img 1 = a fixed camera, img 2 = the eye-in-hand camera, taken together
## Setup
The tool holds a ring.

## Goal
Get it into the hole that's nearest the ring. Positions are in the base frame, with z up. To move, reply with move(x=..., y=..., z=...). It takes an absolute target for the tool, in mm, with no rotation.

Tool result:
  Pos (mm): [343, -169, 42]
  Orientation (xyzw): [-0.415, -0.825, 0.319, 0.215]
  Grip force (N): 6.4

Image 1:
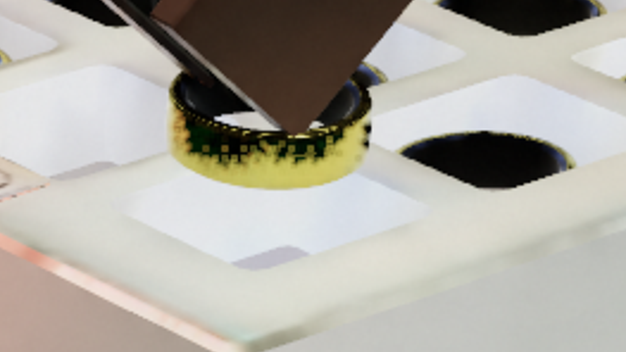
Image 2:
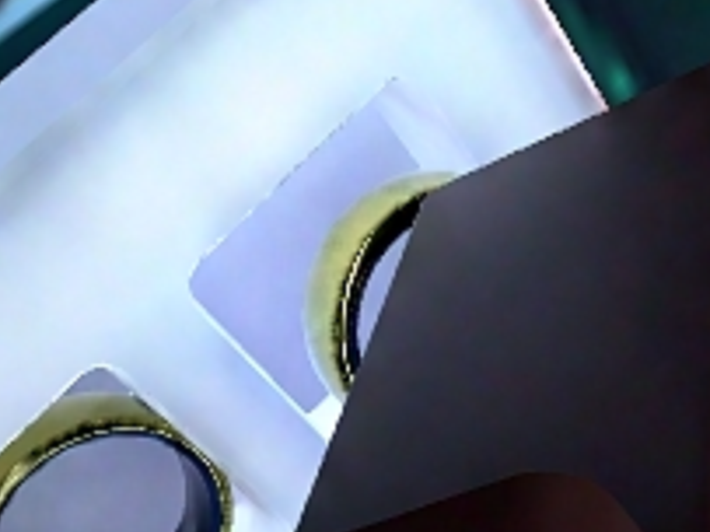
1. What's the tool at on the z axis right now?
42
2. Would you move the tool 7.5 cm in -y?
move(x=343, y=-244, z=42)
